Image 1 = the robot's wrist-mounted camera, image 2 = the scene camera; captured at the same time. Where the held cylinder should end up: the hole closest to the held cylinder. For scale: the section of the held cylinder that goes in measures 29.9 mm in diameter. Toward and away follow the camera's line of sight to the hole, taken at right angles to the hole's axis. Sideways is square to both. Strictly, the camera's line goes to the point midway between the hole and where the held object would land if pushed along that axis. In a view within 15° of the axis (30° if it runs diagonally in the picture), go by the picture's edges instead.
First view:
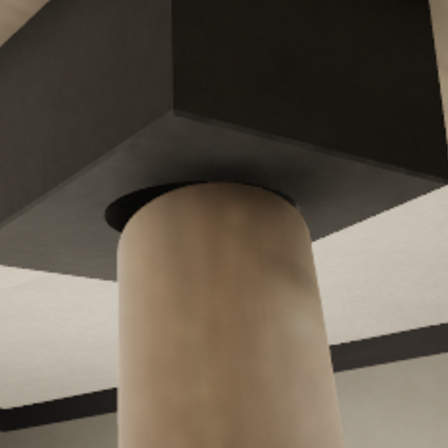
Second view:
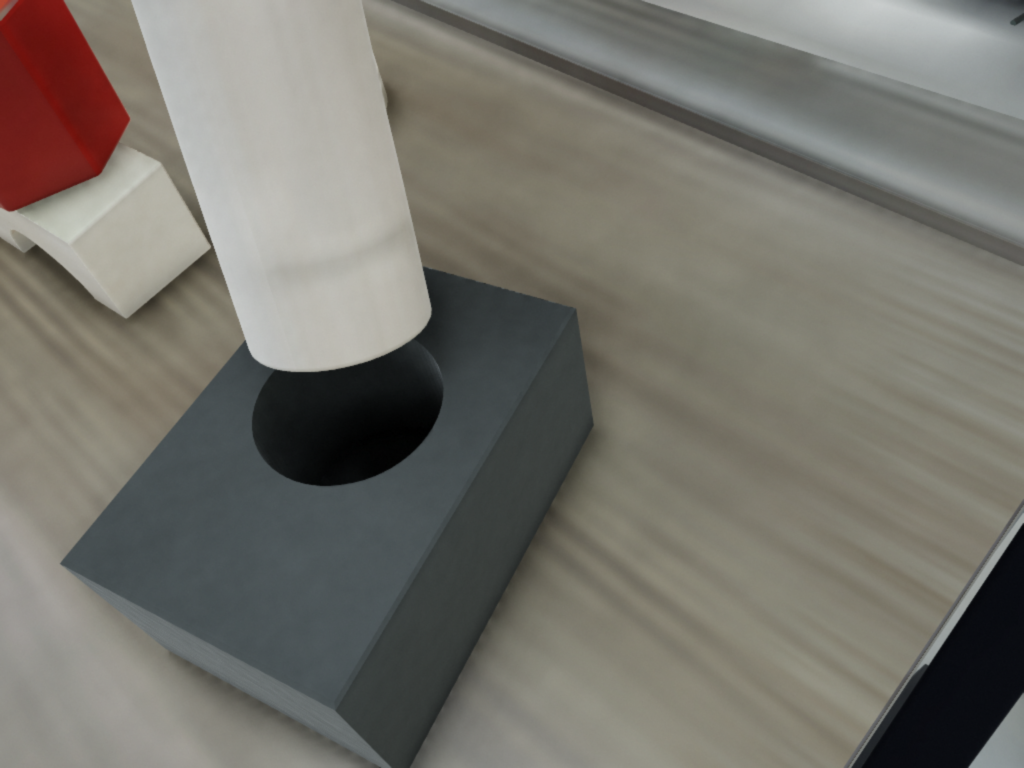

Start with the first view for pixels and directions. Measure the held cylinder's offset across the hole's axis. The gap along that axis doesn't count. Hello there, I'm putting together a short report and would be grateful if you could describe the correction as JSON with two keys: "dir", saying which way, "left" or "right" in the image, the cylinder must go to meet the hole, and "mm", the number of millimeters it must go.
{"dir": "left", "mm": 2}
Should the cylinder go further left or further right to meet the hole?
left
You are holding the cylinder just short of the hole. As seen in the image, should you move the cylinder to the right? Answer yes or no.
No
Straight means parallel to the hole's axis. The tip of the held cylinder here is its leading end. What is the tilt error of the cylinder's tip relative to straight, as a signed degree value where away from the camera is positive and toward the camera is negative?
+23°
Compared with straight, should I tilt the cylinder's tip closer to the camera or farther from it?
Closer to the camera.
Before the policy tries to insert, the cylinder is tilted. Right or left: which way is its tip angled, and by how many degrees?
Left, 3 degrees
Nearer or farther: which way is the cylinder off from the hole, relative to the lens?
Nearer
